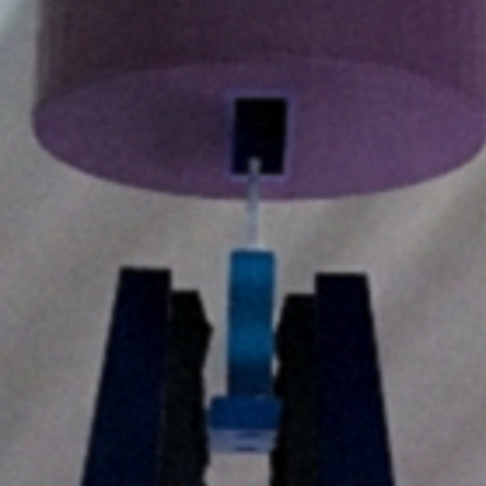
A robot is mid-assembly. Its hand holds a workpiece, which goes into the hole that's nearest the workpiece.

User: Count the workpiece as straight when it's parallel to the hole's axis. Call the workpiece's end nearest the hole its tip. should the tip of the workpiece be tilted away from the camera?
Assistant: yes
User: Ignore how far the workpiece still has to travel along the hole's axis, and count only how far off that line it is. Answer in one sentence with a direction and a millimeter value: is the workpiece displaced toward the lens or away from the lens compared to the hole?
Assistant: It is displaced 4.5 mm toward the lens.
